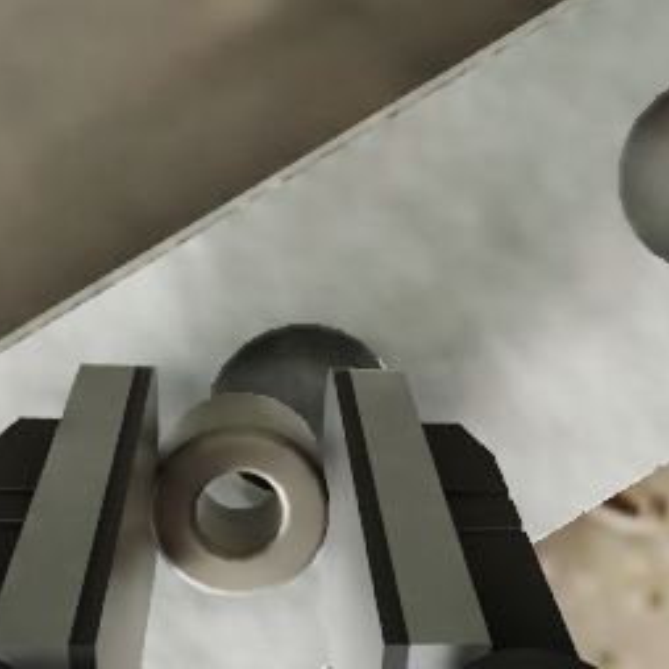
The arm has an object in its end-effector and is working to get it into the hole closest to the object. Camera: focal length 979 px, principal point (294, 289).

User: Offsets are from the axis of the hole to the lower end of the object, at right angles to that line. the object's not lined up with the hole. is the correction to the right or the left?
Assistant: to the right

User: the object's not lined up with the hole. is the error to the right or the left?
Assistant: to the left

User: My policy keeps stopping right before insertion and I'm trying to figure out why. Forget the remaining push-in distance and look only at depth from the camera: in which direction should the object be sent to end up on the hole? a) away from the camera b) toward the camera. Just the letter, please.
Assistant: b

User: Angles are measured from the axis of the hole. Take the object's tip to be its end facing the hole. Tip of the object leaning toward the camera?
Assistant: Yes

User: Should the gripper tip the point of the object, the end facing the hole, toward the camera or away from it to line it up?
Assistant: Away from it
